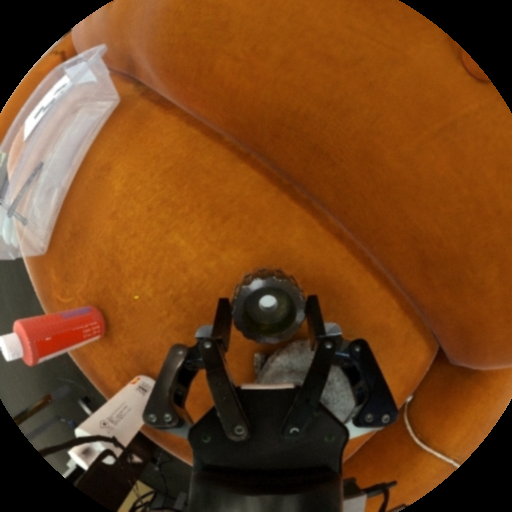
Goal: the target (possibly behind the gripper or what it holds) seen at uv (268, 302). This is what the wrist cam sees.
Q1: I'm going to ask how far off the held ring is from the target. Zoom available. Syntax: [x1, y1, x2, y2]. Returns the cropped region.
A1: [210, 260, 330, 380]
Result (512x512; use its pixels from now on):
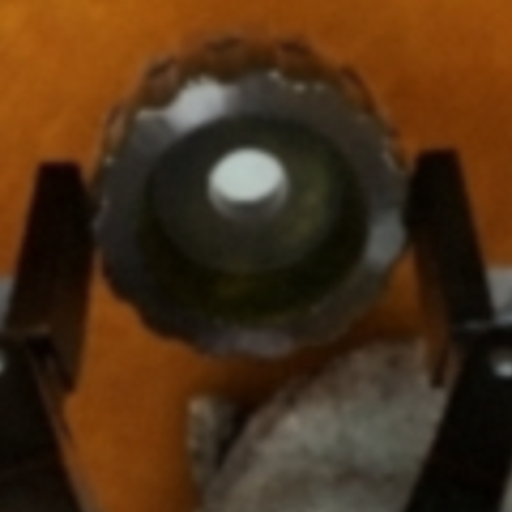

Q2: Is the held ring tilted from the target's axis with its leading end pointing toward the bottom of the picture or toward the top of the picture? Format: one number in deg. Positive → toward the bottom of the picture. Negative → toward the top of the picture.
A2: -10

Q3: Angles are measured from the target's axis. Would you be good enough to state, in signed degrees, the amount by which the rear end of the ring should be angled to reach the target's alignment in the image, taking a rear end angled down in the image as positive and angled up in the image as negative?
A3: -10°

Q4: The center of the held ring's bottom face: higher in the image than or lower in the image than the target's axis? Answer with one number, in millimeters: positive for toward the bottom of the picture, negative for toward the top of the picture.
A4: -5

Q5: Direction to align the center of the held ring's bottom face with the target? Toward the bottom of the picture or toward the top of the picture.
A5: down
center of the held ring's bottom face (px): (245,165)
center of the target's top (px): (249,182)
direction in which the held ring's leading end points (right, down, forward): [0.02, -0.14, 0.99]
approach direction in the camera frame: [0.04, 0.04, 1.00]
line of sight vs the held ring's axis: 20°
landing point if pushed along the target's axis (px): (245,160)
